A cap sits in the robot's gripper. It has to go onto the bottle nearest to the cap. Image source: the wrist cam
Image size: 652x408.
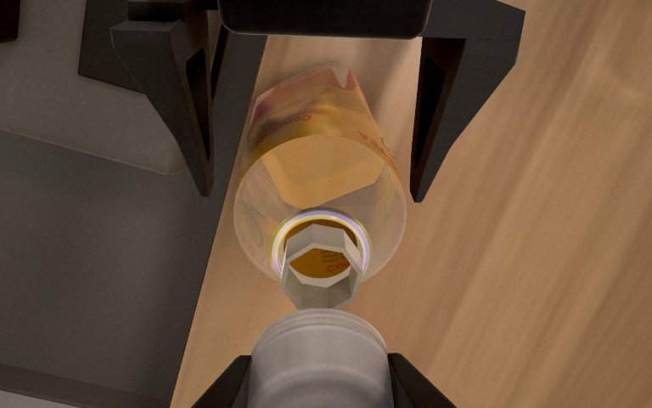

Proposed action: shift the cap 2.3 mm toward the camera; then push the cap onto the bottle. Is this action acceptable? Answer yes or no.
No. That move goes the wrong way. Swing the cap's back end 5° toward the camera, pivoting on its leading end. Move the cap 2.3 mm away from the camera. Then slide it straight on.
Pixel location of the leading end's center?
(319, 362)
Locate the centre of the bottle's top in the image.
(321, 280)
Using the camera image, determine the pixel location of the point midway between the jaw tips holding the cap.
(319, 377)
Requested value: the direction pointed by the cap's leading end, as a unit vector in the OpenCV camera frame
[-0.03, -0.48, 0.88]
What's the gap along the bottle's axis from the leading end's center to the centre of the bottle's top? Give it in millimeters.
37.4 mm
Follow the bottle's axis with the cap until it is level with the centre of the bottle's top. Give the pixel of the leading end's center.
(318, 273)
